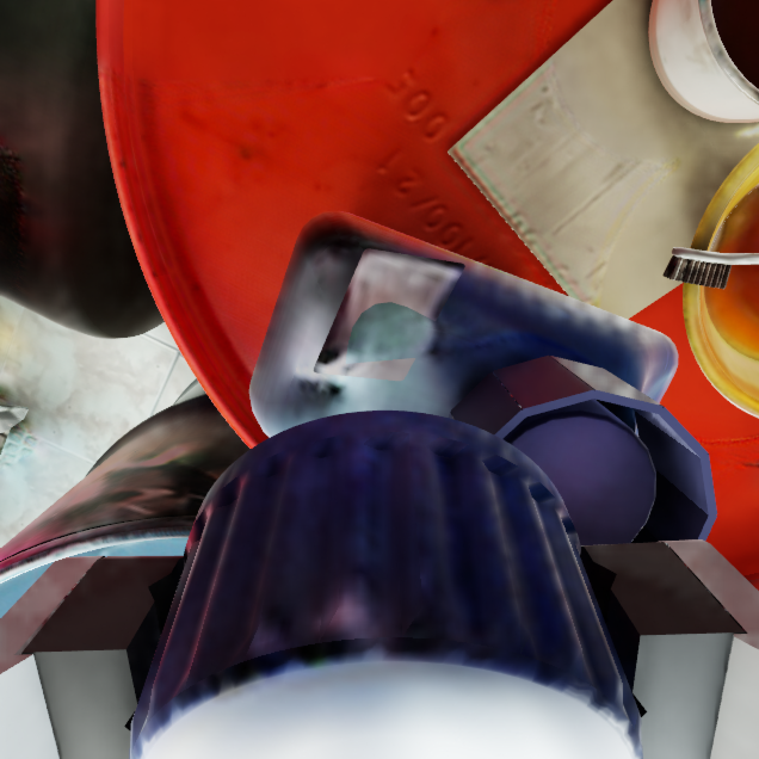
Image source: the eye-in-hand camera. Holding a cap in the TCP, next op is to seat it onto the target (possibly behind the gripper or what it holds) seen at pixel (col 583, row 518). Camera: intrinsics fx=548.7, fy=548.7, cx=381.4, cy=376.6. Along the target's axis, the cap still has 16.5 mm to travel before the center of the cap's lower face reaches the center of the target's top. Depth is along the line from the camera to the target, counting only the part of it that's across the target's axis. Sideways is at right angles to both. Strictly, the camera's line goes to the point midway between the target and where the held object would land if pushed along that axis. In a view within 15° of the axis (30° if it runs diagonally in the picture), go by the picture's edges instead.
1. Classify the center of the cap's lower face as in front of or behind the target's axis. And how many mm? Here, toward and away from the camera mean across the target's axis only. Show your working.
Leading end at (383, 567), target at (583, 518)
Gap along the axis ≈ 16.5 mm
Pushed straight on, it lands at (382, 505)
Its miss has a component of 76.7 px toward the viewer
Scale that way ≈ 5.63 px/mm
Offset = 76.7 / 5.63 = 13.6 mm
So: in front, 13.6 mm
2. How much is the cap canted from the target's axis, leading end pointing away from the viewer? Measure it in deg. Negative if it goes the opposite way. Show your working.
Leading end at (383, 567)
20 mm back along its center line: (386, 731)
If it were straight, that would be at (384, 695)
The difference has a component of 40.6 px away from the viewer
At about 8.64 px/mm, that's 40.6 / 8.64 = 4.7 mm
Its tail end leans asin(4.7 / 20) = 14° that way, so its leading end points toward the viewer
So: -14
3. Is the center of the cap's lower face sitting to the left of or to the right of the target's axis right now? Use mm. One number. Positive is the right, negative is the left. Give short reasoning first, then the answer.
Leading end at (383, 567), target at (583, 518)
Gap along the axis ≈ 16.5 mm
Pushed straight on, it lands at (382, 505)
Its miss has a component of 184.6 px to the left
Scale that way ≈ 6.32 px/mm
Offset = 184.6 / 6.32 = 29.2 mm
So: -29.2
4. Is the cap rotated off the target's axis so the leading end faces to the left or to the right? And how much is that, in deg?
right, 5°
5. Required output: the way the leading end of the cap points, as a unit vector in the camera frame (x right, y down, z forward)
[-0.01, -0.50, 0.87]
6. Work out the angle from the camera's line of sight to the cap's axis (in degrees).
49°
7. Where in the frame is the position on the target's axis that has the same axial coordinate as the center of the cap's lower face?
(628, 582)
